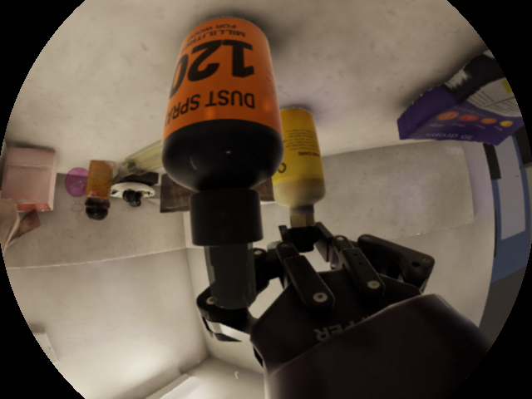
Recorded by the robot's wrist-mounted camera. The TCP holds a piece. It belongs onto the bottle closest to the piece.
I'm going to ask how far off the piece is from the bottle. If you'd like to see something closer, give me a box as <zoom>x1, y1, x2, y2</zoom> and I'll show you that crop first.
<zoom>250, 190, 350, 290</zoom>
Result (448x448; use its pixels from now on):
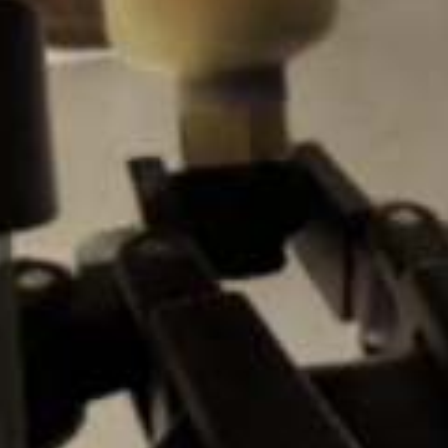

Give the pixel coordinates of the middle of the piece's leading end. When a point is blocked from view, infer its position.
[230, 166]

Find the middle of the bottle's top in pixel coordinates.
[237, 161]

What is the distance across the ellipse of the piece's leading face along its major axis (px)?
142

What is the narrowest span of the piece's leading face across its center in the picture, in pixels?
8

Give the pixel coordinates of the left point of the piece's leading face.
[159, 173]

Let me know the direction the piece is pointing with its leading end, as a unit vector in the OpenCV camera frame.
[-0.09, -0.99, 0.11]

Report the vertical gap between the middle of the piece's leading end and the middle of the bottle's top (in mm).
0.8

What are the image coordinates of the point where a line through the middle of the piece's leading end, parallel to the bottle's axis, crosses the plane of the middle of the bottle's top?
[229, 162]
